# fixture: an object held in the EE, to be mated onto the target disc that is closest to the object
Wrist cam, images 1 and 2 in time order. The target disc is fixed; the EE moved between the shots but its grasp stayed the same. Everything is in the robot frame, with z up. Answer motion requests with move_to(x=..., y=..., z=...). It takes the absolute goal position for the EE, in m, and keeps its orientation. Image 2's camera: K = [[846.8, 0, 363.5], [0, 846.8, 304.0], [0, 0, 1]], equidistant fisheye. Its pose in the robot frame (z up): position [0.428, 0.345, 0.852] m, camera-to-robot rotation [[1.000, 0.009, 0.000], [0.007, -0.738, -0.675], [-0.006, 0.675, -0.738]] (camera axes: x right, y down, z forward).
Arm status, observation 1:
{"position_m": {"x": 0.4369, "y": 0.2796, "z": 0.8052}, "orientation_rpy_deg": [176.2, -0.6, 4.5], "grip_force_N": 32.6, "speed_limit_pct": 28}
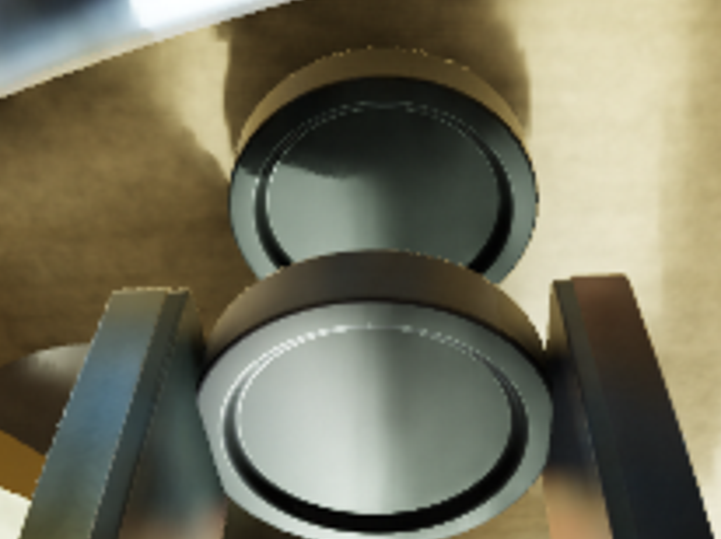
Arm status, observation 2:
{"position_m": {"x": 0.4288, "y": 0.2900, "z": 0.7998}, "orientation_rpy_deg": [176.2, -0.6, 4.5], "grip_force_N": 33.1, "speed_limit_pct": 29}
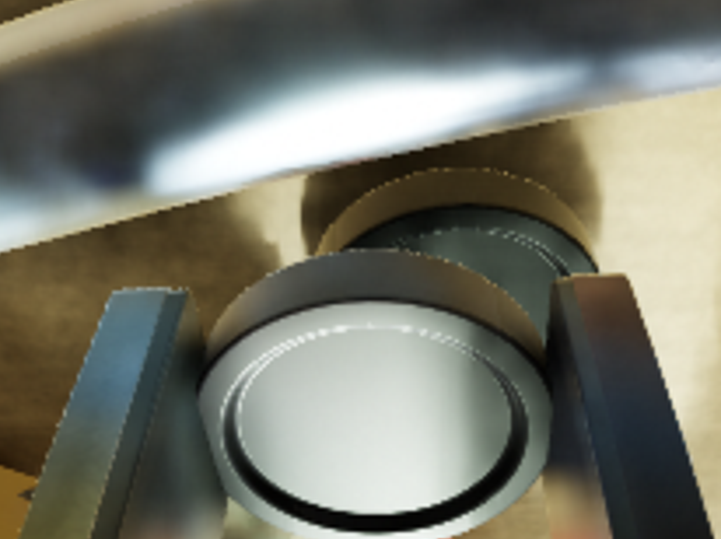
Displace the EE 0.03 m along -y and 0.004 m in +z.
move_to(x=0.4288, y=0.2600, z=0.8038)
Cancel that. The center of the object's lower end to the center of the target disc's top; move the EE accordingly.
move_to(x=0.4377, y=0.2863, z=0.7877)
